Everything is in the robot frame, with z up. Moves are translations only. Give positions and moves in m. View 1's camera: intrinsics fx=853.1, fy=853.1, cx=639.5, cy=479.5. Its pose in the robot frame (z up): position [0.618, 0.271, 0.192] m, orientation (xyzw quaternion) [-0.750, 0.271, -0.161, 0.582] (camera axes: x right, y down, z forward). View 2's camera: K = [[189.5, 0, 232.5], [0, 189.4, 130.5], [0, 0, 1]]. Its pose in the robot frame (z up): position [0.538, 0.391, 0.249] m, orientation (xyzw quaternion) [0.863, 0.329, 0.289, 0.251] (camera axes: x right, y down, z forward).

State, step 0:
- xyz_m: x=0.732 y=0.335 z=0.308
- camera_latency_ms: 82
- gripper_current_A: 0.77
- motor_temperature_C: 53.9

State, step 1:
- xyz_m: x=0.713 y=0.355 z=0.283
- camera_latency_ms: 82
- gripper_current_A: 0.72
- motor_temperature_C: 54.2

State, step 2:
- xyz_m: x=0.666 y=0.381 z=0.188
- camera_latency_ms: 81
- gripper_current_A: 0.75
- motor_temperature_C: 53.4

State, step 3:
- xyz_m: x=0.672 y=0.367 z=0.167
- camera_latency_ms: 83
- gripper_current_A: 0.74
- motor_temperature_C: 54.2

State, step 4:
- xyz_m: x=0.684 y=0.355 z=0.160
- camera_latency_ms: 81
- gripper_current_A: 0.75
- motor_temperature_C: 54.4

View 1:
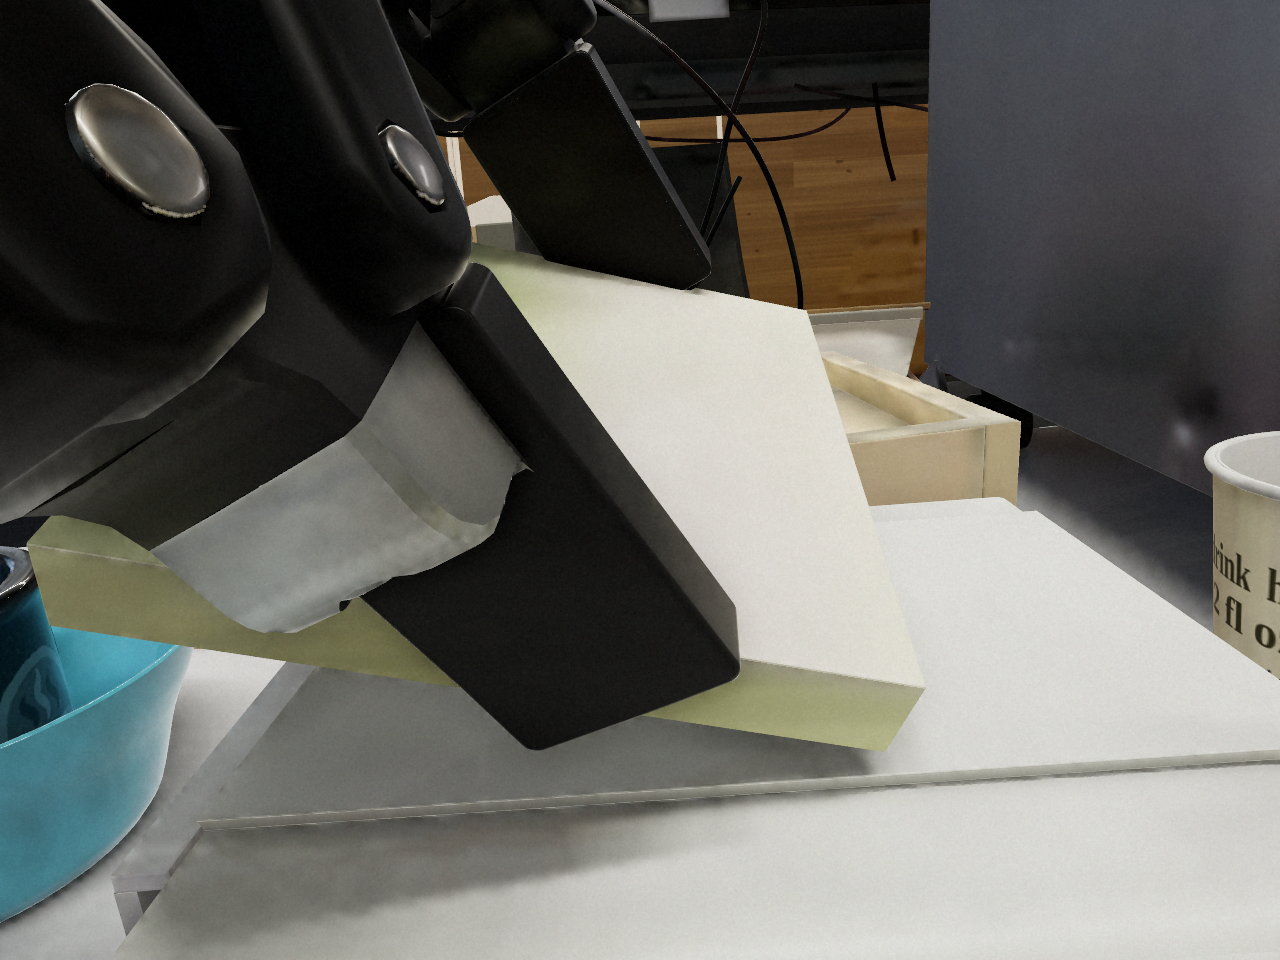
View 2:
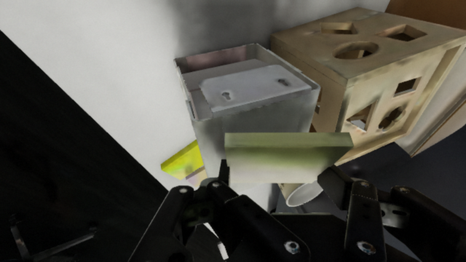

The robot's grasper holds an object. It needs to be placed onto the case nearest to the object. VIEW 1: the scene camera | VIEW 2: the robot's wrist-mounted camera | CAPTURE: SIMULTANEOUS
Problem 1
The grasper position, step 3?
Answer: x=0.672 y=0.367 z=0.167

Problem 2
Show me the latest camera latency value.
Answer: 81 ms
